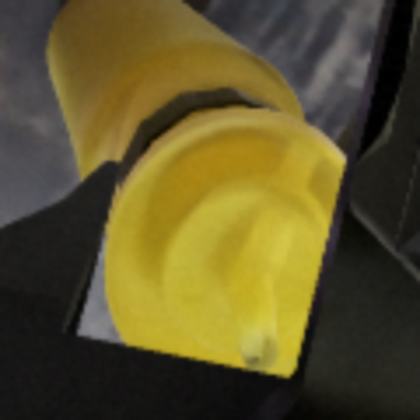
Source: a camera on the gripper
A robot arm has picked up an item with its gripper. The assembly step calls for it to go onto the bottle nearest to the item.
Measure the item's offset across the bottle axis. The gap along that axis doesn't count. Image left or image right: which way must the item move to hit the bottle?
Image right
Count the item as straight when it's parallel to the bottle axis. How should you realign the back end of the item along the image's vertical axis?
Tilt it down
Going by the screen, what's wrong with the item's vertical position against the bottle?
It's high
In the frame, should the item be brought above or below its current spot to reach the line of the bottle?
Below
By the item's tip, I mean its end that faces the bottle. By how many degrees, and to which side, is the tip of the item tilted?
10.4° to the right
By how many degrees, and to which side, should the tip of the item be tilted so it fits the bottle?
10.4° to the left
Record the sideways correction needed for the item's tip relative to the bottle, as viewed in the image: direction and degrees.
Left, 10.4°
